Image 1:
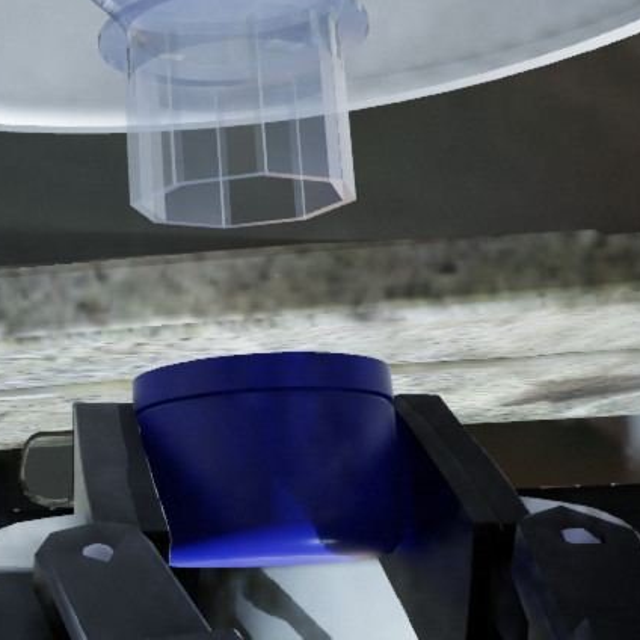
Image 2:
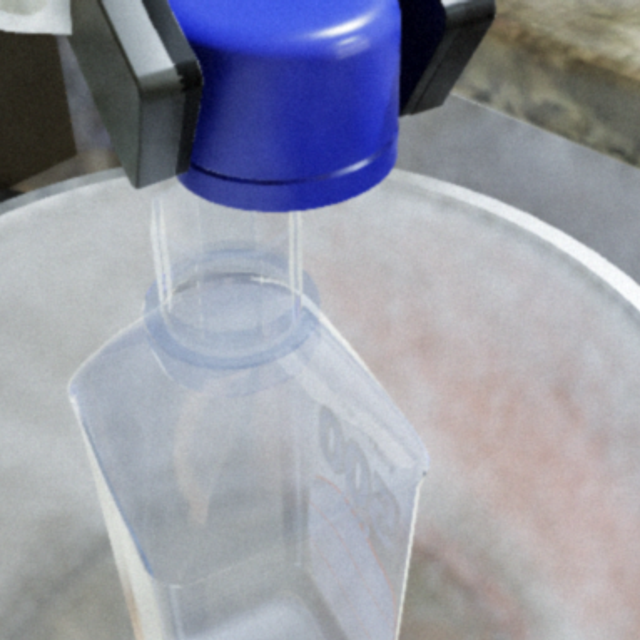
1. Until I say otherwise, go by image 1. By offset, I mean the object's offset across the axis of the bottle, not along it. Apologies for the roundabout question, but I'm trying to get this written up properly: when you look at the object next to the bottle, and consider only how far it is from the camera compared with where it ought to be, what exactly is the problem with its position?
It's too far from the camera
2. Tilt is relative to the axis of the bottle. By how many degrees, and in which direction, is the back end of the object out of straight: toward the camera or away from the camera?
3°, toward the camera
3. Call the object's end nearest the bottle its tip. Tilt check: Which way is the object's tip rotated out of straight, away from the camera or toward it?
The tip is rotated 3° away from the camera.
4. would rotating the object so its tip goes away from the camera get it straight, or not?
no
